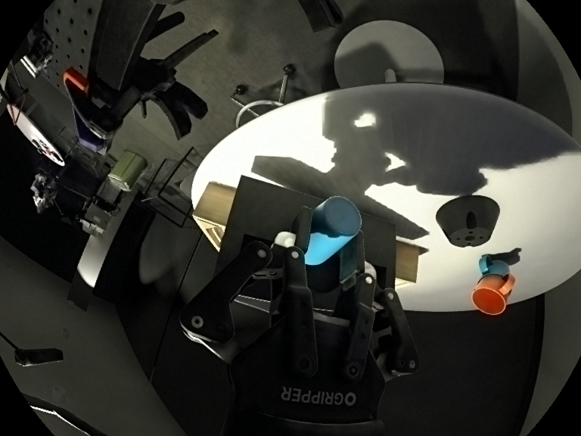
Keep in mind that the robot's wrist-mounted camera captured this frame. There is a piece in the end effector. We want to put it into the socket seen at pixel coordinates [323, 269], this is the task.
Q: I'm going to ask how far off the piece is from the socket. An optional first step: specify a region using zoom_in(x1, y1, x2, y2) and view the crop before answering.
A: zoom_in(250, 160, 430, 340)
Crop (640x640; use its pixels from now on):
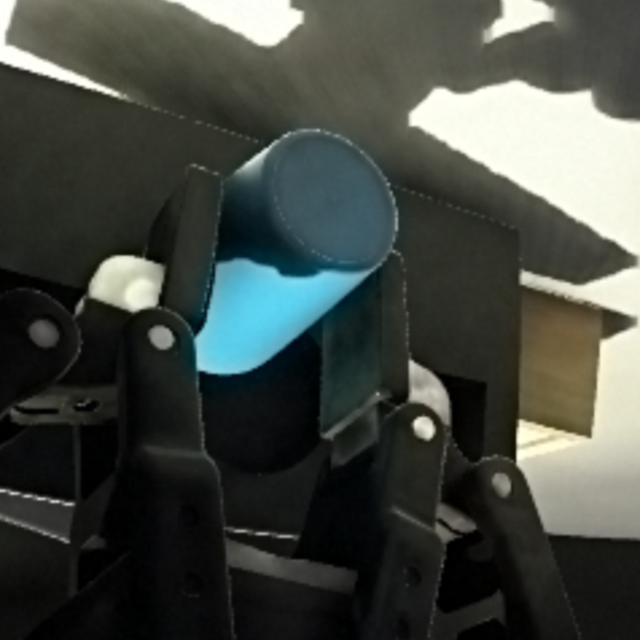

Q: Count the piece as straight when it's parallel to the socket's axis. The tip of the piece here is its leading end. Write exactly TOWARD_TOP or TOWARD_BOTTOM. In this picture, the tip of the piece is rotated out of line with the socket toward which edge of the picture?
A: TOWARD_BOTTOM

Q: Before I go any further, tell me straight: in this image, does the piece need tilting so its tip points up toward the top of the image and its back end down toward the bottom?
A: Yes

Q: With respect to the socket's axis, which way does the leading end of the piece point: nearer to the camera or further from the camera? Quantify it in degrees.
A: Nearer, 3°

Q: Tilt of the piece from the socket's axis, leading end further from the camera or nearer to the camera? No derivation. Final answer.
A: Nearer

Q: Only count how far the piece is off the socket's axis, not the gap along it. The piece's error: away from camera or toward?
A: Toward the camera.

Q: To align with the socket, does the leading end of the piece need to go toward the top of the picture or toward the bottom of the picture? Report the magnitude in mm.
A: Down, 27 mm

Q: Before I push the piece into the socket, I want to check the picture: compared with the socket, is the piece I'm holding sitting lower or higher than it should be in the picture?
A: higher
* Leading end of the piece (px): (216, 292)
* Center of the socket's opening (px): (261, 391)
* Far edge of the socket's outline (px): (326, 360)
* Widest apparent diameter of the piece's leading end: 168 px
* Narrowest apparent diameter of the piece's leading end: 144 px
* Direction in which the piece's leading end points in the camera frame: [-0.33, 0.42, 0.85]
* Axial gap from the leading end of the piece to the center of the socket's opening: 6 mm
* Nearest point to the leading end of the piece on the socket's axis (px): (273, 387)
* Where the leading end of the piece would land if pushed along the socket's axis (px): (206, 298)
